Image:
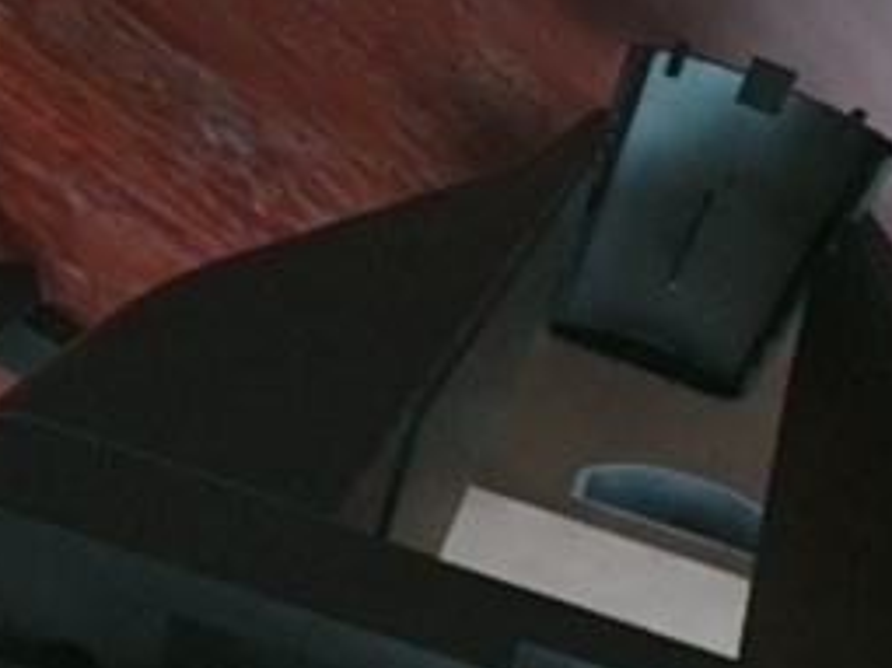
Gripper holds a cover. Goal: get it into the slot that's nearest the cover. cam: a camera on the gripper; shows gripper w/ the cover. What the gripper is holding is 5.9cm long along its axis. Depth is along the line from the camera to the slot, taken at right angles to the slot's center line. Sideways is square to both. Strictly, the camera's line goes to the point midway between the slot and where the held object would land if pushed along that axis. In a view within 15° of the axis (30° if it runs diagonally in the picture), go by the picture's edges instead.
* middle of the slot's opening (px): x=692, y=506
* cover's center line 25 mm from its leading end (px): x=688, y=257
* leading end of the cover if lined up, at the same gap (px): x=732, y=431
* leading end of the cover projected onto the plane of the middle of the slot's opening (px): x=613, y=435
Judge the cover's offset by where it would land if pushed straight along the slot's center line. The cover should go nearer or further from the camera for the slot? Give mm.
Nearer, 5.9 mm.
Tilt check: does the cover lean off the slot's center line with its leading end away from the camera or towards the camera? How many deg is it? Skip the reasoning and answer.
2 deg towards
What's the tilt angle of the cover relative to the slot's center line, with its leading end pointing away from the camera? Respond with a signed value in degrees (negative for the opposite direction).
-2
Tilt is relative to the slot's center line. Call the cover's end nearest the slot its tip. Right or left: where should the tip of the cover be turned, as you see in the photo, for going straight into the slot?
right
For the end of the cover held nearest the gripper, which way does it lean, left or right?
right
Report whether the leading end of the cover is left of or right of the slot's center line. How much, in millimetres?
18.4 mm left
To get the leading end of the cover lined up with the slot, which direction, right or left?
right
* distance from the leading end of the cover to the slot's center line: 19.3 mm
